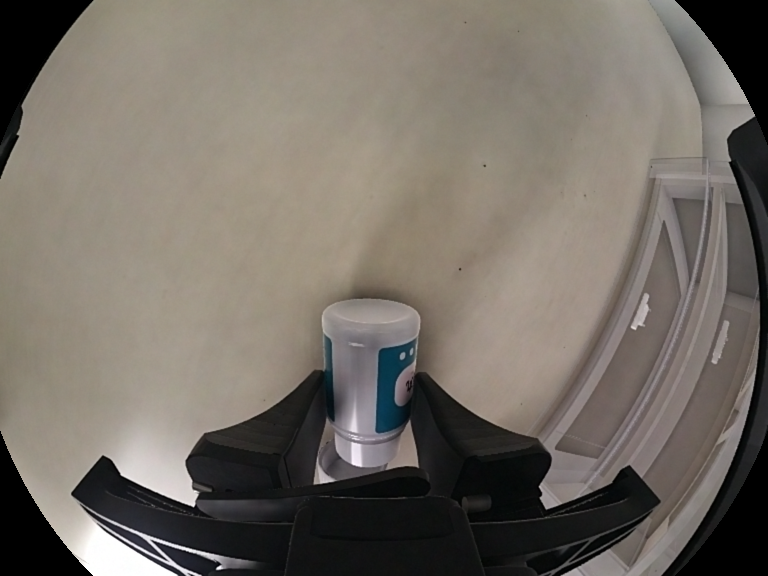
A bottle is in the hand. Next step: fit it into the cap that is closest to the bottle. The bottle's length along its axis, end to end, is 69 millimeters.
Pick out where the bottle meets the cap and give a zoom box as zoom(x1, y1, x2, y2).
zoom(190, 250, 490, 550)
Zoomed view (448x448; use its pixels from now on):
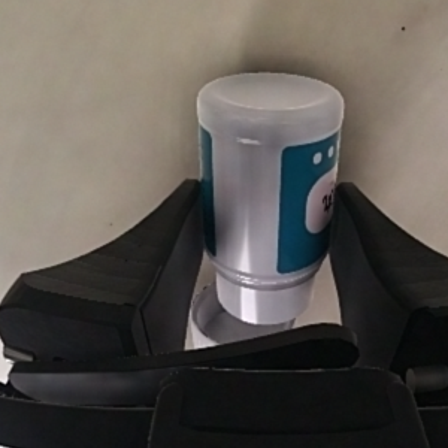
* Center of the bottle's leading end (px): (265, 290)
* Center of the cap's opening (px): (243, 309)
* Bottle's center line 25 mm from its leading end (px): (266, 230)
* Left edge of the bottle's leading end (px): (217, 288)
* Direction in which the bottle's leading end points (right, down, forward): [-0.04, 0.98, 0.21]
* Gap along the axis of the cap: 10 mm
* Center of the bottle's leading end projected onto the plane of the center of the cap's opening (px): (264, 310)
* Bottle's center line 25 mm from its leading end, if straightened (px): (267, 229)
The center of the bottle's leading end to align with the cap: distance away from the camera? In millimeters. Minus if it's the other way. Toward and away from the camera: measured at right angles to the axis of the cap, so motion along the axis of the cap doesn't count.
0
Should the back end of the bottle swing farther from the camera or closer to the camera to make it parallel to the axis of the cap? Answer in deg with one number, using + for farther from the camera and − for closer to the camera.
0
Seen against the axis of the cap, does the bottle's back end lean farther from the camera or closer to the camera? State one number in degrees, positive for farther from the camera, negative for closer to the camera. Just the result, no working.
0
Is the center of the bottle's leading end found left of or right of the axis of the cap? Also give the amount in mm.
7 mm right
